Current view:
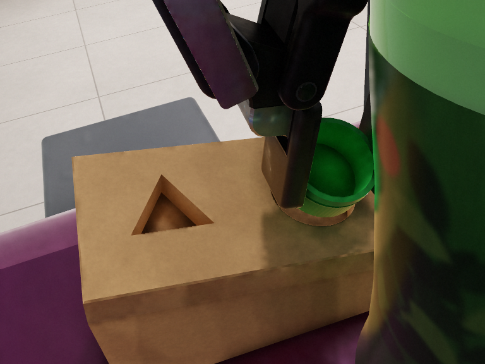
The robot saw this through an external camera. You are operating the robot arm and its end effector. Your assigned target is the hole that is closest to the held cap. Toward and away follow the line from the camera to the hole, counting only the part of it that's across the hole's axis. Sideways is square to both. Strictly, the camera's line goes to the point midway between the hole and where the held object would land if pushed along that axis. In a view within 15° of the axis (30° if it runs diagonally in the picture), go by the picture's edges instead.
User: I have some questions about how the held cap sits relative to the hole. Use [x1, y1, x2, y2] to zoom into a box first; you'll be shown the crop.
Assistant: [200, 90, 370, 260]
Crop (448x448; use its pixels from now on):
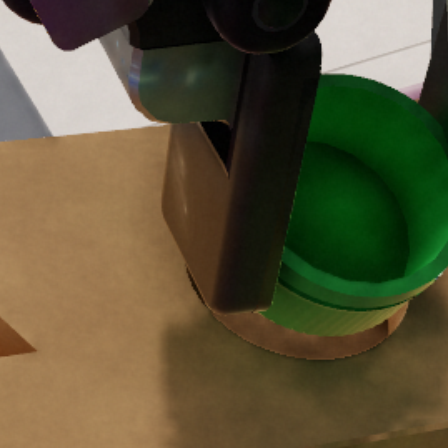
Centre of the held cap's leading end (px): (309, 235)
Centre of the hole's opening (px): (297, 264)
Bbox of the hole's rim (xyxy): [184, 179, 410, 359]
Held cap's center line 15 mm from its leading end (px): (351, 186)
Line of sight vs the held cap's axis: 31°
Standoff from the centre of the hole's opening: 5.9 mm
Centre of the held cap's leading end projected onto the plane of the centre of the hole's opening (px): (298, 264)
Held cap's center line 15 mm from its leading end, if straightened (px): (340, 156)
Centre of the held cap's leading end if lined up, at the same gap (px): (308, 236)
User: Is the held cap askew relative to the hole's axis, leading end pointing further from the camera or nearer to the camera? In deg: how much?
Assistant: Further, 14°
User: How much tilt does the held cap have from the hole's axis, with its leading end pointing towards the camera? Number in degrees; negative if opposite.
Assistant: -14
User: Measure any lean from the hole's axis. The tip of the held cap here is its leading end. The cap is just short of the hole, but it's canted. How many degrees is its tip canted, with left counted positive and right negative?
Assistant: +10°
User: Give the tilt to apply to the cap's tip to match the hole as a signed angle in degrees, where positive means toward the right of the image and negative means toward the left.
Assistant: +10°
